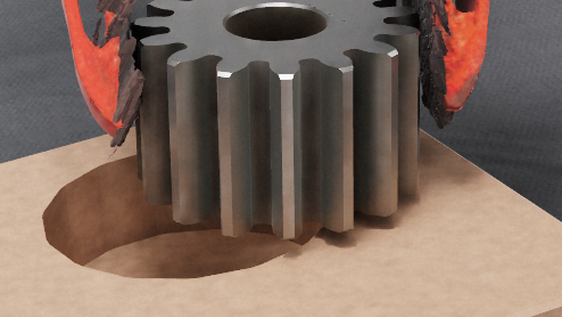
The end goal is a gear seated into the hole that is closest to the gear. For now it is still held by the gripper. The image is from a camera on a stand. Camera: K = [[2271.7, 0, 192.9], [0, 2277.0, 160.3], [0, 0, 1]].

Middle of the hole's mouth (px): [188, 208]
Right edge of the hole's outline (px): [334, 196]
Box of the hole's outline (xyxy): [43, 144, 333, 278]
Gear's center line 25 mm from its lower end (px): [276, 23]
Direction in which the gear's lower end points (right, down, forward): [0.03, 0.91, 0.41]
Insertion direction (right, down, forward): [0.08, 0.90, 0.43]
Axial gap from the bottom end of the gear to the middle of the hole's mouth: 2.9 mm
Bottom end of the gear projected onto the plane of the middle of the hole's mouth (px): [280, 195]
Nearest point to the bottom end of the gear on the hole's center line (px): [186, 191]
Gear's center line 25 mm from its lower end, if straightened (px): [267, 24]
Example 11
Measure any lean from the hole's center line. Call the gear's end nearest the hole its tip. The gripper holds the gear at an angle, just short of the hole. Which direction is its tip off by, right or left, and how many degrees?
Left, 3 degrees
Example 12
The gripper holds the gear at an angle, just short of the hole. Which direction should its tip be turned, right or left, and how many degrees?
Right, 3 degrees
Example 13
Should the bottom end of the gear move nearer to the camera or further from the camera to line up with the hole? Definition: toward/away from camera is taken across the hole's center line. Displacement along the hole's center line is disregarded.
Nearer
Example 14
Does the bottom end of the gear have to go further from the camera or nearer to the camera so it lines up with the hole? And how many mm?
Nearer, 1.6 mm
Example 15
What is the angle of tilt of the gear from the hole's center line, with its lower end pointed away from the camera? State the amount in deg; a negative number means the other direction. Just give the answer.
-1
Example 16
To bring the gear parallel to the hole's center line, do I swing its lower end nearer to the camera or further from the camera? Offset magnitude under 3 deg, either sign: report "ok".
ok
